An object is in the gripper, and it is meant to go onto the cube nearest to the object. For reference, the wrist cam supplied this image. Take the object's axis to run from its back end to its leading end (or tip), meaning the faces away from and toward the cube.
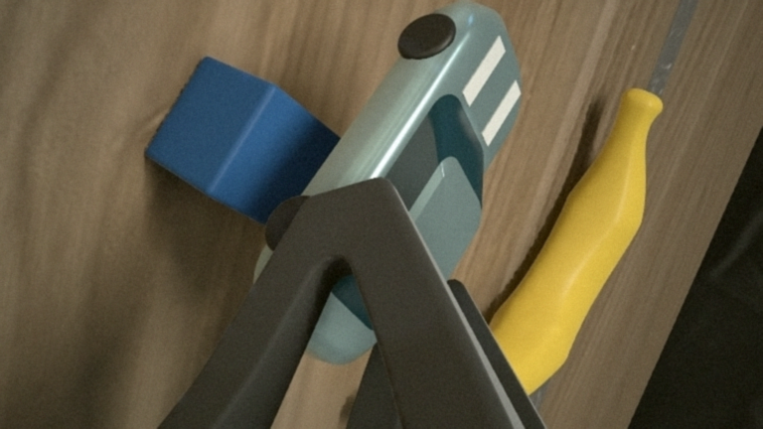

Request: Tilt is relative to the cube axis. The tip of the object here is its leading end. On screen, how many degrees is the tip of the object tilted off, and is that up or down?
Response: 6°, down
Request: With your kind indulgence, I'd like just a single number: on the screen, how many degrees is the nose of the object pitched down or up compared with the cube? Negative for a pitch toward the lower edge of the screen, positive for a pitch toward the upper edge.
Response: -6°
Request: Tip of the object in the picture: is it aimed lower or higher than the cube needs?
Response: lower
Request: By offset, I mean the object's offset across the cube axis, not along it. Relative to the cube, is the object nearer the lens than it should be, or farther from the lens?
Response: Farther
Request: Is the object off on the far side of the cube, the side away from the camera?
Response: Yes
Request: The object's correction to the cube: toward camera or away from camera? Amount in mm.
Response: Toward camera, 4.2 mm.
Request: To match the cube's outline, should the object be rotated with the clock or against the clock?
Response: against
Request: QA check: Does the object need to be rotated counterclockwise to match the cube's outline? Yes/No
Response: Yes
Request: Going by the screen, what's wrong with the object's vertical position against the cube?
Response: It's high
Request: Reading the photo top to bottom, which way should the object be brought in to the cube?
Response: Toward the bottom
